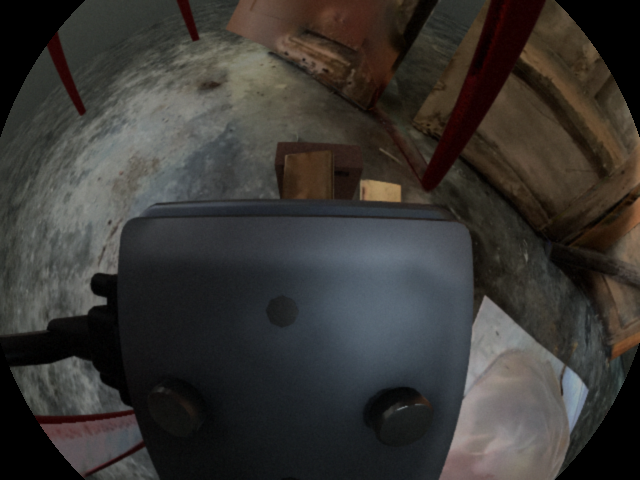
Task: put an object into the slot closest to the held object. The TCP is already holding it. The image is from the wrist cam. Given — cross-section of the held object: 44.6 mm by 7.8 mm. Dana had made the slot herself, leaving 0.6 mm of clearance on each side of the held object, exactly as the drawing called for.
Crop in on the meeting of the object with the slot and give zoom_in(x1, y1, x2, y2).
zoom_in(200, 90, 360, 250)
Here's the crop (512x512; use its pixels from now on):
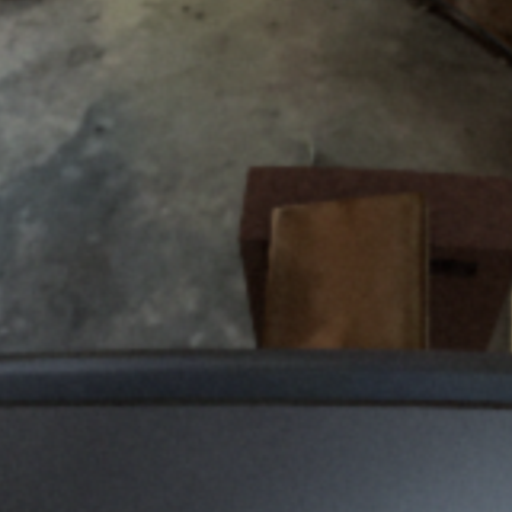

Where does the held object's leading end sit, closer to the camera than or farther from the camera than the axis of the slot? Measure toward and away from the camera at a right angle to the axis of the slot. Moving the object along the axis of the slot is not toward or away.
closer

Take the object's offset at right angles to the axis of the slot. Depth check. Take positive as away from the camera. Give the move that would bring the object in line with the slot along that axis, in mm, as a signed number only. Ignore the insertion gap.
+31.8

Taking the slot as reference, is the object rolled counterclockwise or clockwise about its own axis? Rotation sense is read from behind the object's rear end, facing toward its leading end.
counterclockwise

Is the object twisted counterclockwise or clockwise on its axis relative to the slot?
counterclockwise
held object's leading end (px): [349, 205]
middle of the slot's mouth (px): [408, 266]
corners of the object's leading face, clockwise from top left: [273, 207], [423, 188], [427, 205], [281, 223]
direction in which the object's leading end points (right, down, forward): [0.01, -0.95, 0.31]
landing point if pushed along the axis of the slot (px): [349, 201]
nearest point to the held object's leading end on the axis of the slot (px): [408, 270]
